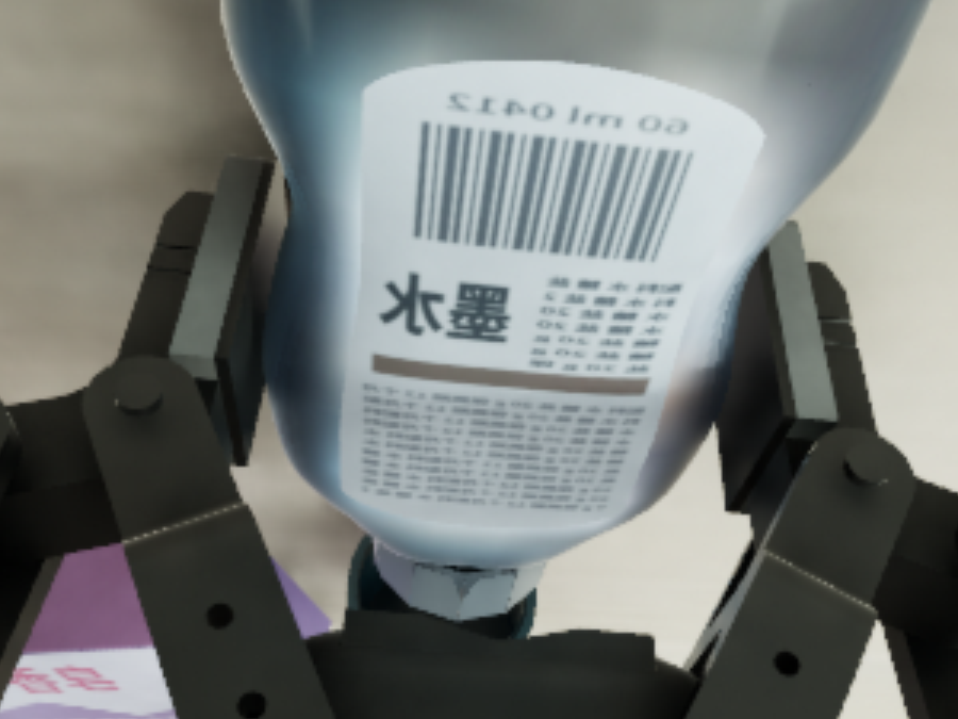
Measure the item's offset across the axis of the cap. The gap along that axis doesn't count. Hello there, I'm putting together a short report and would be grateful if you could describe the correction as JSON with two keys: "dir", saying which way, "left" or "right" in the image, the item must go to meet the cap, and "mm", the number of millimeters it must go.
{"dir": "left", "mm": 2}
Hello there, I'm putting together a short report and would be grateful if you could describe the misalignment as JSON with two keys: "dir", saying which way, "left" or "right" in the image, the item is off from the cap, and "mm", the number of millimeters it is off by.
{"dir": "right", "mm": 2}
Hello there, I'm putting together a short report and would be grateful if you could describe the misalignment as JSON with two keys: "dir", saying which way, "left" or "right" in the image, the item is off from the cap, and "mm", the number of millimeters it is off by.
{"dir": "right", "mm": 2}
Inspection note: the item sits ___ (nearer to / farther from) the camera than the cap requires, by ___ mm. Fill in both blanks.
Farther from, 1 mm
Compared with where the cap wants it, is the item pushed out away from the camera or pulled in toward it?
Pushed out
